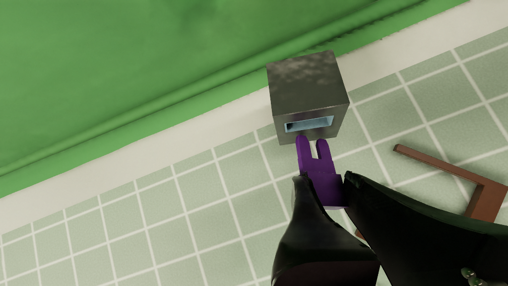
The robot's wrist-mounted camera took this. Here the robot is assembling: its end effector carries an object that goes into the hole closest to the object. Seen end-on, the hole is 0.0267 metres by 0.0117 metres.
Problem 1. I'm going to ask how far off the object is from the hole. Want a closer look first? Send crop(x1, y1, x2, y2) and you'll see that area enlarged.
crop(230, 90, 360, 220)
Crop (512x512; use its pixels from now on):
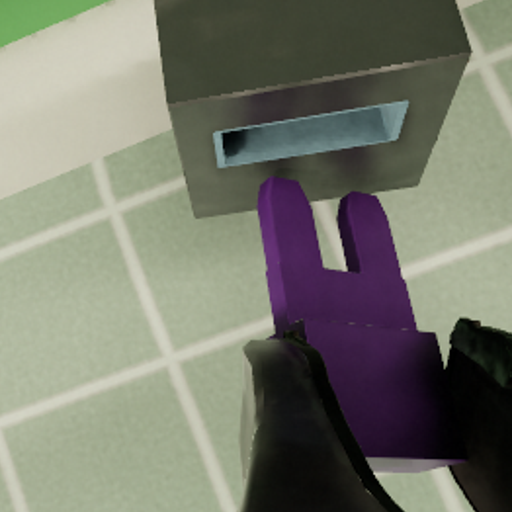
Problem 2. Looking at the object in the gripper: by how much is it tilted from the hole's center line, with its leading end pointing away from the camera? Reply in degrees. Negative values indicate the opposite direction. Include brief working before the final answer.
If it were straight, the object would be seen about 67° from end-on
It's seen about 63° from end-on
Its rear end leans 67 - 63 = 4° nearer to the camera, so its leading end points further from the camera
Final answer: 4
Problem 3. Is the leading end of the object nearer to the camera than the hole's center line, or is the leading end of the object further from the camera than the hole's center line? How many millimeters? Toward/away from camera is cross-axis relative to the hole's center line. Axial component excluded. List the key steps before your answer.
Leading end at [319, 188], hole at [307, 136]
Gap along the axis ≈ 2.1 mm
Pushed straight in, it lands at [317, 178]
Its miss has a component of 42.6 px further from the camera
Scale that way ≈ 2.56 px/mm
Offset = 42.6 / 2.56 = 16.6 mm
Final answer: further, 16.6 mm
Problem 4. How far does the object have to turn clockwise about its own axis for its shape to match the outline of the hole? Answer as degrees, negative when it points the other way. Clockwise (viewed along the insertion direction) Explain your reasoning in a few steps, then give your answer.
Across its leading end, its midline runs from [261, 178] to [373, 198]
Matched to the hole, that would run from [250, 198] to [389, 178]
So it's rolled about 35° clockwise
Final answer: -35
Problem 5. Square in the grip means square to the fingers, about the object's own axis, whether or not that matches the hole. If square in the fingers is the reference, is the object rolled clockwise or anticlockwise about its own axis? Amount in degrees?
clockwise, 21°
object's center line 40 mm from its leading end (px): [366, 417]
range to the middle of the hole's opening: 12.9 cm
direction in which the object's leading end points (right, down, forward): [-0.04, -0.88, 0.46]
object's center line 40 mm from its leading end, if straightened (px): [367, 420]
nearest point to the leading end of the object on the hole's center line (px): [310, 147]
